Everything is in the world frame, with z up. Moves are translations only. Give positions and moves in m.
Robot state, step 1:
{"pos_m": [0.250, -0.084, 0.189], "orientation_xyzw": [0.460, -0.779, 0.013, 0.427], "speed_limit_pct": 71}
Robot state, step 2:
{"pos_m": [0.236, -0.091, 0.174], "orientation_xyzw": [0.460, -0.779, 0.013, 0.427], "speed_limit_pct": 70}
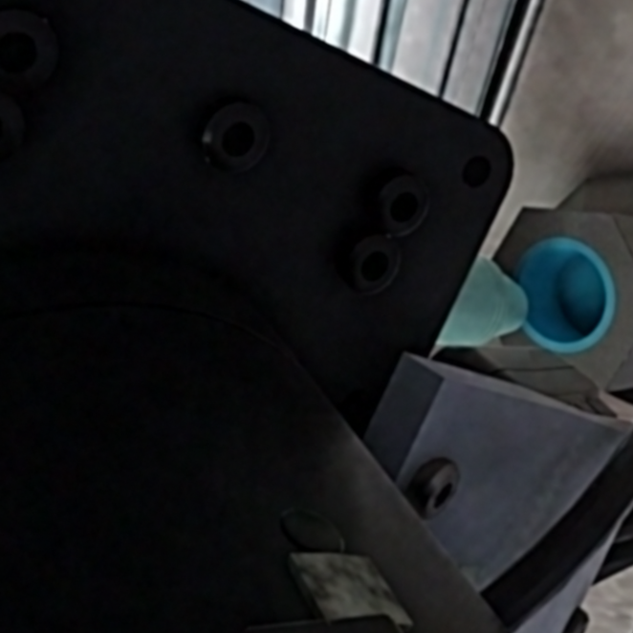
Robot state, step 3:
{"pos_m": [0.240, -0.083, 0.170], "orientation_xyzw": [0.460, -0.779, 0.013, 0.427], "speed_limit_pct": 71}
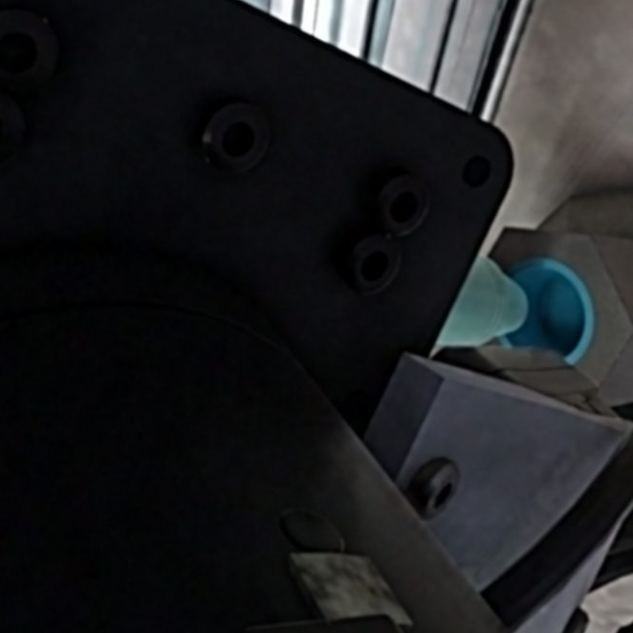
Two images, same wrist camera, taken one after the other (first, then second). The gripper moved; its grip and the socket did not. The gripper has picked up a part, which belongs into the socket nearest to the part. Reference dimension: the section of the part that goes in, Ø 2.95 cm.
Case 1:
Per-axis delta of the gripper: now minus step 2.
[0.004, 0.008, -0.004]
